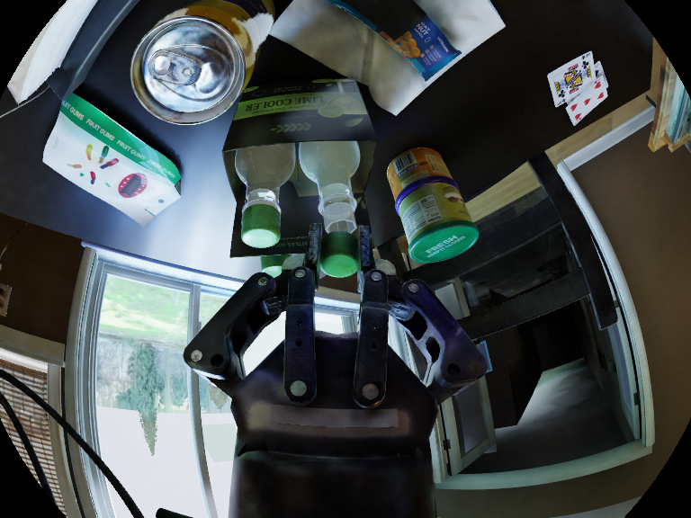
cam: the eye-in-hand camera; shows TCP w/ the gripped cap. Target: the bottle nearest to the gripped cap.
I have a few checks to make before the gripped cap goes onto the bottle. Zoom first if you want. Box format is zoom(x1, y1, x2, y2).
zoom(300, 200, 400, 300)
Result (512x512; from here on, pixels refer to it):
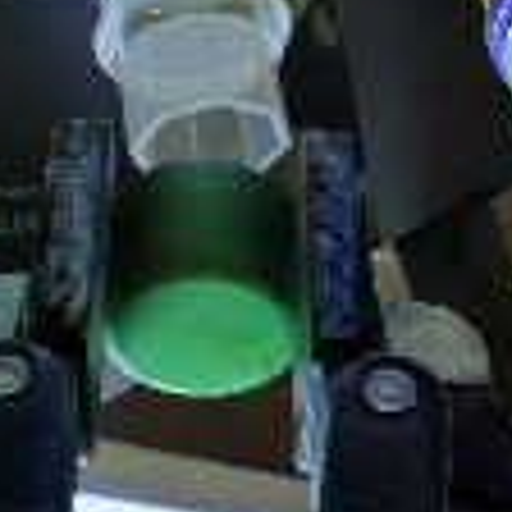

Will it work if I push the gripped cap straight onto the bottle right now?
Not yet. Tilt the gripped cap's tail end 8 degrees right and 15 degrees to the far side, pivoting on its leading end. Shift the gripped cap 2 mm right and 8 mm to the near side. Then push it straight on.

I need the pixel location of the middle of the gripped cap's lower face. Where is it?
[204, 232]

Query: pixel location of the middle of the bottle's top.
[210, 146]

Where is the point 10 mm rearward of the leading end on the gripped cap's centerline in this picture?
[201, 290]

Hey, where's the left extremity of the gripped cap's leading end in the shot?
[104, 237]

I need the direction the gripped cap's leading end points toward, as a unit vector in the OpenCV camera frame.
[0.01, -0.75, 0.66]

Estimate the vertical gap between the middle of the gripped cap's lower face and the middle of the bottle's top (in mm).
8

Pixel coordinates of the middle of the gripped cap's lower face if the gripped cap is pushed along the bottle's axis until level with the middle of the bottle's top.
[196, 181]

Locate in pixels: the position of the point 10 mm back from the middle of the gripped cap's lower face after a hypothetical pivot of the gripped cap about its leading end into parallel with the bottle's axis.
[214, 301]

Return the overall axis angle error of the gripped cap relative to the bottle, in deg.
17
